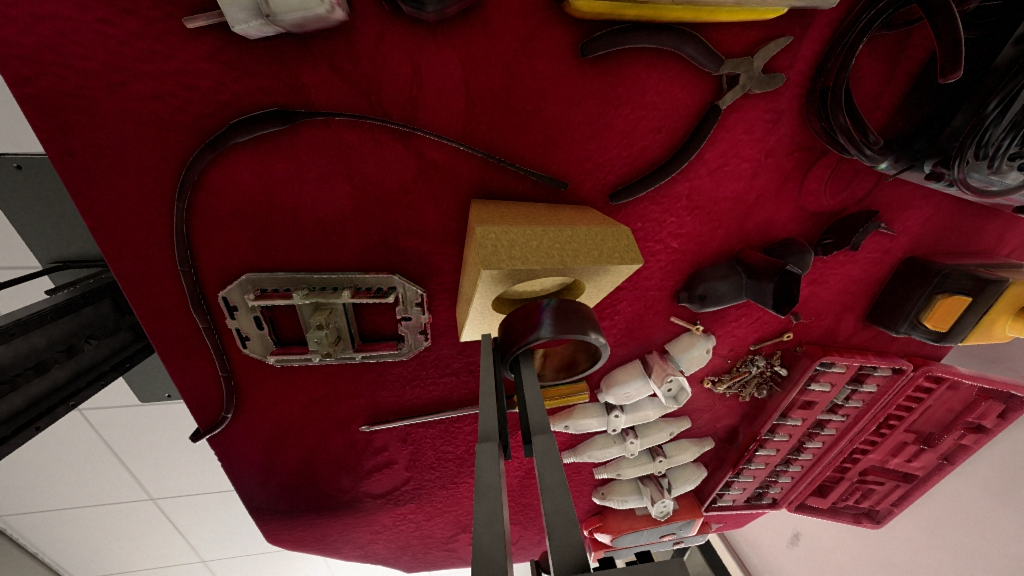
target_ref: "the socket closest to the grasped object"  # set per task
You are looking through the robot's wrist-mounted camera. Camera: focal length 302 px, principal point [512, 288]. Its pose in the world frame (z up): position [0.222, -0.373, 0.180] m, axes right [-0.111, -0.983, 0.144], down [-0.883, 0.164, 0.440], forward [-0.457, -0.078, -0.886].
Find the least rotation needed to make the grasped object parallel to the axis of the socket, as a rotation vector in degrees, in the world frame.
[3, -17, 2]

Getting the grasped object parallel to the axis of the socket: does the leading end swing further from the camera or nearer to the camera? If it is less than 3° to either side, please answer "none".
nearer

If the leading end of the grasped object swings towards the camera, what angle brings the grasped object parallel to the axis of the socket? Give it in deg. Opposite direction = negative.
+16.8

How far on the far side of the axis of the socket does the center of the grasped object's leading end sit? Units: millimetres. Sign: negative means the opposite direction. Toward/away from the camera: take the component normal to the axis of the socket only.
-5

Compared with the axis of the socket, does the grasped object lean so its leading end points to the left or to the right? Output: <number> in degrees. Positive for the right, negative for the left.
+0.4

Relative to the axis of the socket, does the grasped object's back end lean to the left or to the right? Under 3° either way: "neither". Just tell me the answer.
neither
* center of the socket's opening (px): [538, 298]
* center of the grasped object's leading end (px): [547, 328]
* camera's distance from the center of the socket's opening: 14.6 cm
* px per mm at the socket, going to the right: 2.1
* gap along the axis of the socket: 17 mm
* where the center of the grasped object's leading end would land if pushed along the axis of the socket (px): [539, 294]
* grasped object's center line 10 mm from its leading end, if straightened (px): [552, 350]
